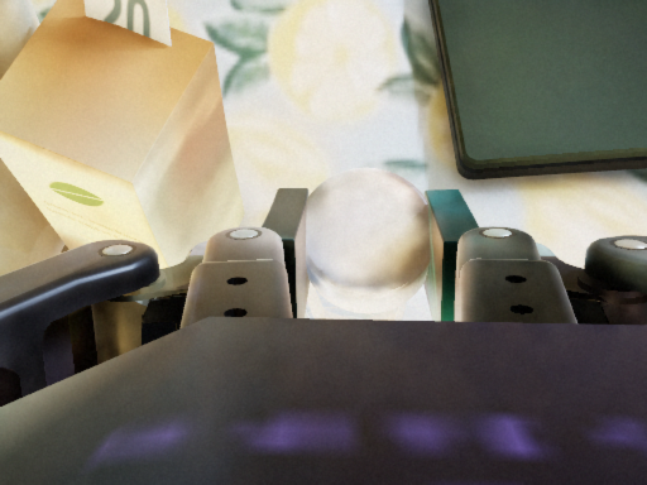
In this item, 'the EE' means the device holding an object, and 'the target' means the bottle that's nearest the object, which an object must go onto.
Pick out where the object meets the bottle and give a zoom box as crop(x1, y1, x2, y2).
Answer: crop(240, 160, 500, 420)
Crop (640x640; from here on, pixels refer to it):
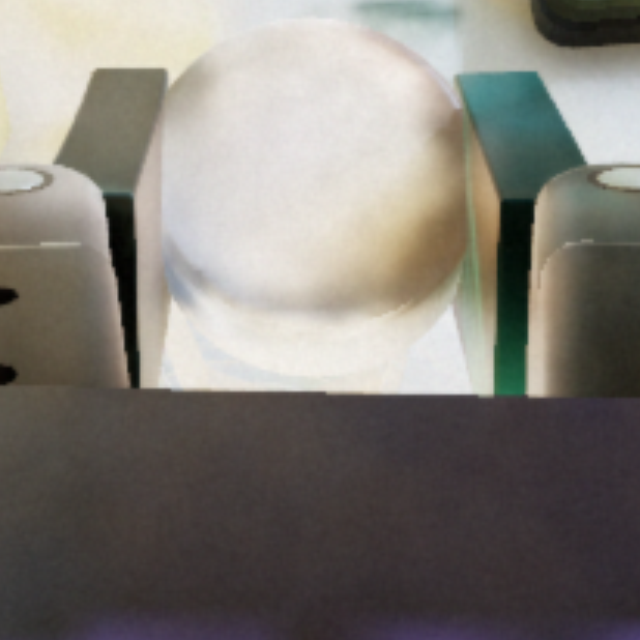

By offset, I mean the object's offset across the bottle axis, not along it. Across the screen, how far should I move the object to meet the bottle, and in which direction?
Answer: 1.2 mm to the left

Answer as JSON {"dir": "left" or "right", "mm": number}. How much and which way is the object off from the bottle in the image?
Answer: {"dir": "right", "mm": 1.2}

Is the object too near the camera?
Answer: No

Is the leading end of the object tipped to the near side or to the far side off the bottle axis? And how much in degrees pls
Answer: 4.5° to the far side

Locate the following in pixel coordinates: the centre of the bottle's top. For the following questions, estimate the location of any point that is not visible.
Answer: x=287, y=291

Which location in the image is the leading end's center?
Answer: x=310, y=226

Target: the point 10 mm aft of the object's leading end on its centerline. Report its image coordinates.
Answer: x=312, y=185

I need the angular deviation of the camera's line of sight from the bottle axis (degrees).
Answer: 22.4

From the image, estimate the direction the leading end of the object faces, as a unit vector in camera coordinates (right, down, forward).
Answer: [0.04, 0.36, 0.93]

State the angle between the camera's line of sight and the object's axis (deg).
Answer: 20.1

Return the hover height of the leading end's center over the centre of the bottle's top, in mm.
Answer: 3.2

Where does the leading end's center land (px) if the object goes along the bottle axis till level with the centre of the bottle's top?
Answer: x=308, y=241
